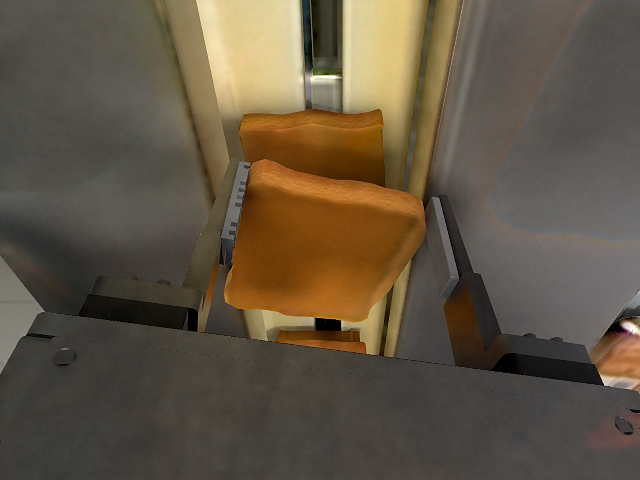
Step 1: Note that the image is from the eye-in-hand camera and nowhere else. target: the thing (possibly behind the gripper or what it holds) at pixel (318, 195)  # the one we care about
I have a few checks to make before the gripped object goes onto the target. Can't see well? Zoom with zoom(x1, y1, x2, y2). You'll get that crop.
zoom(140, 60, 490, 410)
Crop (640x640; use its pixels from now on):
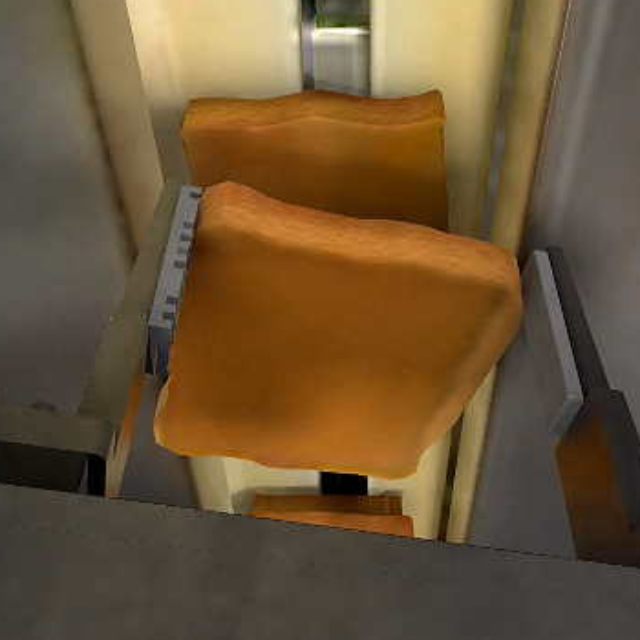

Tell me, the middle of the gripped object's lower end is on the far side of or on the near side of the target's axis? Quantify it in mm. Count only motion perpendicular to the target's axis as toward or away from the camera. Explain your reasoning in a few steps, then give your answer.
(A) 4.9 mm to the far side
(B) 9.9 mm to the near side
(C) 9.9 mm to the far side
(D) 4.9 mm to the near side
Leading end at [323, 338], target at [326, 247]
Gap along the axis ≈ 28.3 mm
Pushed straight on, it lands at [326, 261]
Its miss has a component of 13.2 px to the far side
Scale that way ≈ 2.71 px/mm
Offset = 13.2 / 2.71 = 4.9 mm
Final answer: A

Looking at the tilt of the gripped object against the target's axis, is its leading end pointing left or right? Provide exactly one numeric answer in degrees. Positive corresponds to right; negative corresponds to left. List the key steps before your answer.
Leading end at [323, 338]
10 mm back along its center line: [321, 370]
If it were straight, that would be at [322, 368]
The difference has a component of 0.9 px left
At about 4.09 px/mm, that's 0.9 / 4.09 = 0.2 mm
Its tail end leans asin(0.2 / 10) = 1° that way, so its leading end points right
Final answer: 1

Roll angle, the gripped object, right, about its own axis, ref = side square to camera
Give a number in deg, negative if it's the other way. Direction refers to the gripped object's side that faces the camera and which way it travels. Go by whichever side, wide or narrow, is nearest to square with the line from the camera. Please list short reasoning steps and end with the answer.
Across its leading end, its midline runs from [176, 309] to [463, 365]
Square to the camera, that would run from [175, 328] to [471, 347]
So it's rolled about 12° right
Final answer: 12

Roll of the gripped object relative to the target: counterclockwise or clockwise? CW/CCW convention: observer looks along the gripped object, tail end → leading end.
Clockwise

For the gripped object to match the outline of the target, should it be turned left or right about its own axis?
Left

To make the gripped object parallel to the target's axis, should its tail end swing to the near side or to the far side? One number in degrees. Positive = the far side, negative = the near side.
-3

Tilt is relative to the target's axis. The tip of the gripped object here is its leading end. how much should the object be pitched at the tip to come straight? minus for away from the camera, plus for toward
-3°
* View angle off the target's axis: 42 degrees
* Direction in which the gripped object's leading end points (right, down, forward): [0.05, -0.78, 0.63]
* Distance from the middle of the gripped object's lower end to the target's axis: 4.9 mm
